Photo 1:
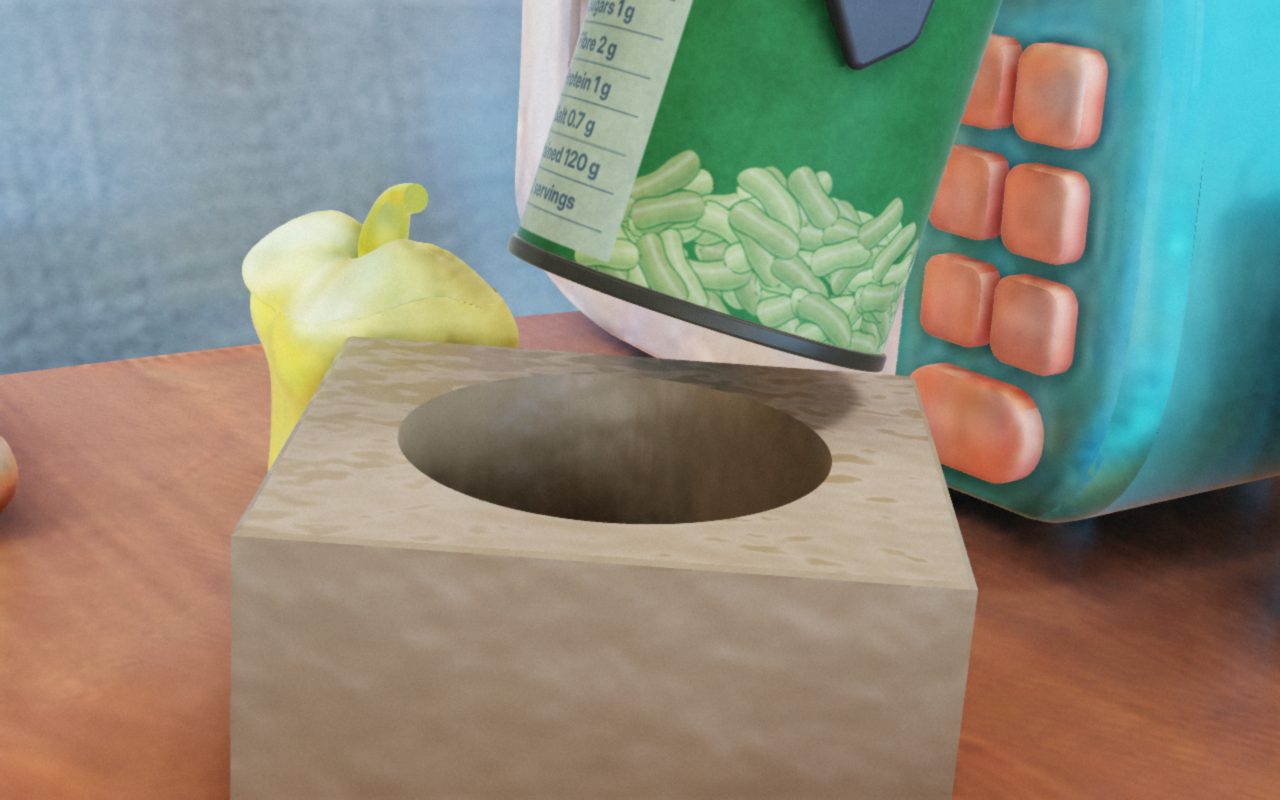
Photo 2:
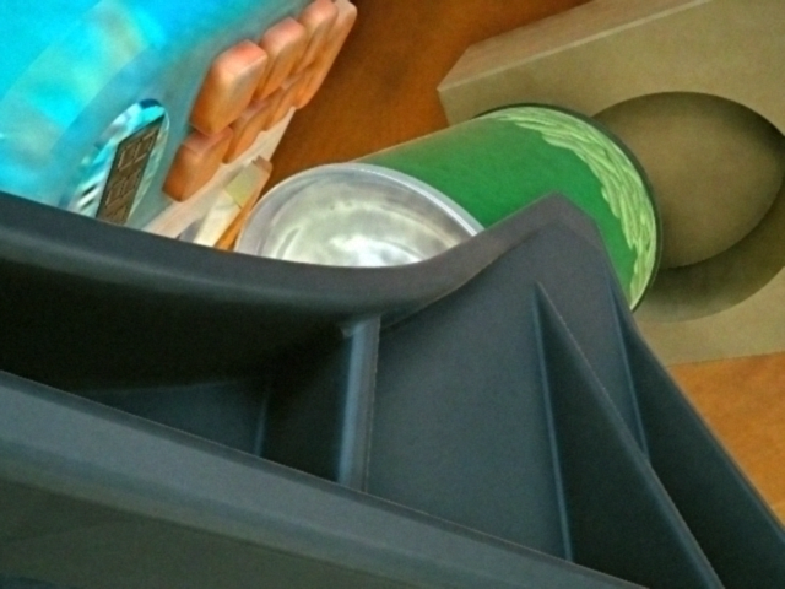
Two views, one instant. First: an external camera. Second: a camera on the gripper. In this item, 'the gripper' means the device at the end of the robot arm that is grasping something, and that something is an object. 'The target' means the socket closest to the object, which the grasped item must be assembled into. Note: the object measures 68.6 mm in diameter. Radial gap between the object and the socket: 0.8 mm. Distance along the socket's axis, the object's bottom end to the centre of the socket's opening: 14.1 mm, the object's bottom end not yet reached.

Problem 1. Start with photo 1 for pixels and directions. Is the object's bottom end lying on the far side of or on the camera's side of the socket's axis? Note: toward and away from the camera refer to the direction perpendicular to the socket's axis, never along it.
far side

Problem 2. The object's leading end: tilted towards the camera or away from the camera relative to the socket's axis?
towards

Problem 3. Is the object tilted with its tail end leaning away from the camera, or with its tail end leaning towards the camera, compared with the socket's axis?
away

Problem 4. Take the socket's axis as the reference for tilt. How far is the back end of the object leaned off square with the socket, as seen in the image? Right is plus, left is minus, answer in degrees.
14°

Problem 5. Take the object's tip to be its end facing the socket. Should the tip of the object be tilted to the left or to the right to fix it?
The tip should be tilted to the right.

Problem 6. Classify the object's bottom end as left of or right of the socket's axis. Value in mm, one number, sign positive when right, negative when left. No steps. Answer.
11.6

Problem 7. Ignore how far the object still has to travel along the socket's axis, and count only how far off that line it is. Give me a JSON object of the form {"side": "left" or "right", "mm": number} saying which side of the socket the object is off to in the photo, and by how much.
{"side": "right", "mm": 11.6}

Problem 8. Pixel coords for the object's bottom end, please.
(694, 309)

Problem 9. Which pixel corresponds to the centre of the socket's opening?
(615, 442)

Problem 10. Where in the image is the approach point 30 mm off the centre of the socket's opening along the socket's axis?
(627, 263)

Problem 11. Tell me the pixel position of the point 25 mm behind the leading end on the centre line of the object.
(739, 172)

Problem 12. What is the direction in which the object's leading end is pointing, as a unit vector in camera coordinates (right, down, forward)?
[-0.31, 0.94, 0.12]

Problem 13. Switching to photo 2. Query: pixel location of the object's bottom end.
(530, 231)

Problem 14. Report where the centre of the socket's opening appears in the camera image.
(661, 218)

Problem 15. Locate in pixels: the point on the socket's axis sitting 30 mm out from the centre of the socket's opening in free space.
(664, 274)

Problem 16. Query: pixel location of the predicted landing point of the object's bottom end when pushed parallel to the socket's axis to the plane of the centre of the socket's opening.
(536, 208)

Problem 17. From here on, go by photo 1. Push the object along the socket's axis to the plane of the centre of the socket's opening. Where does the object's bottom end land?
(688, 386)
